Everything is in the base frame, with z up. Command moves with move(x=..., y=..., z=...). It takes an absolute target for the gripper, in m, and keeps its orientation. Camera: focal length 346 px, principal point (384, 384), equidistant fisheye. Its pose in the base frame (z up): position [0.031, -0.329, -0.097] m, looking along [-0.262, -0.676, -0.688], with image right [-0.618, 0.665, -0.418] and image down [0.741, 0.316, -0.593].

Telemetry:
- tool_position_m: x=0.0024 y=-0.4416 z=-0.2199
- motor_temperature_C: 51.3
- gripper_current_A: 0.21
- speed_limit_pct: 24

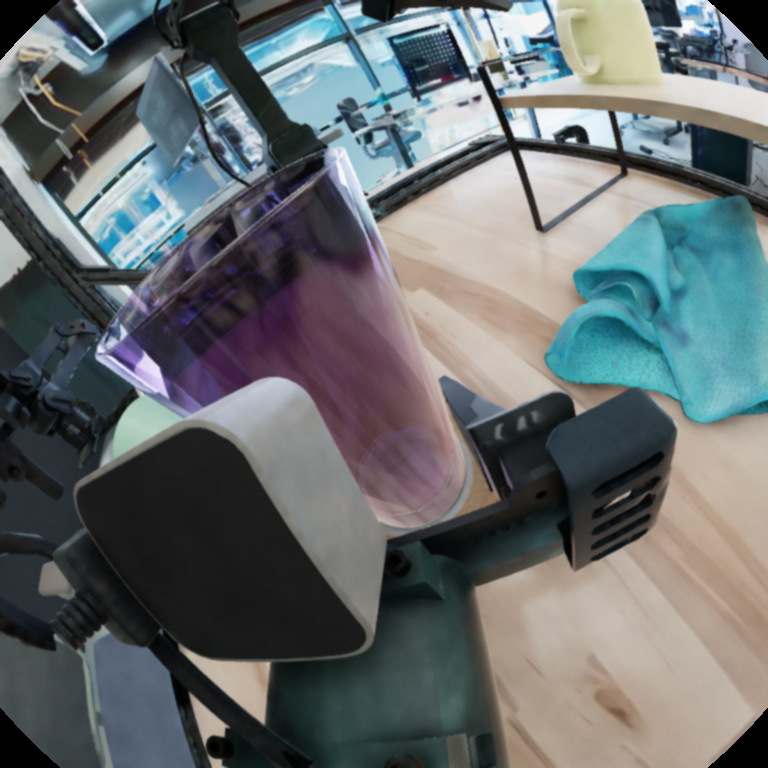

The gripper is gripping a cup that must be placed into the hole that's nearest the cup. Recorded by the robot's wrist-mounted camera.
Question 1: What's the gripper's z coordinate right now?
-0.2199 m
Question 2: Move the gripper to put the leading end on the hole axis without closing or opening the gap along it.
move(x=0.0026, y=-0.4451, z=-0.2199)
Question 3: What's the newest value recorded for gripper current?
0.21 A
